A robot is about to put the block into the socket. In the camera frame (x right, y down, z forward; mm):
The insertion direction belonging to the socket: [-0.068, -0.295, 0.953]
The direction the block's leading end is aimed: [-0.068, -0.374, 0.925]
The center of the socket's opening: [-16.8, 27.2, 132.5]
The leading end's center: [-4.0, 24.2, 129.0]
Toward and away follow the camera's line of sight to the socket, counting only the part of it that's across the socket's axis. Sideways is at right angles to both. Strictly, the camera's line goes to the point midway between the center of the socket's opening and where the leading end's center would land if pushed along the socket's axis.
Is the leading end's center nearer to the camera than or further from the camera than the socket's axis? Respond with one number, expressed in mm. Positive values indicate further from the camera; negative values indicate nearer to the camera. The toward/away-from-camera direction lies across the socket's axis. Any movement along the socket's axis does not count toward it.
-4
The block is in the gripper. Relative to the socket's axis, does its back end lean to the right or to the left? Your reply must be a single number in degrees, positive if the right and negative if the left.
0
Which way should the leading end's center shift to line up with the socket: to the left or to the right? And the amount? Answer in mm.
Left, 12 mm
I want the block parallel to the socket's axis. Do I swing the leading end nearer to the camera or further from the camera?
Further
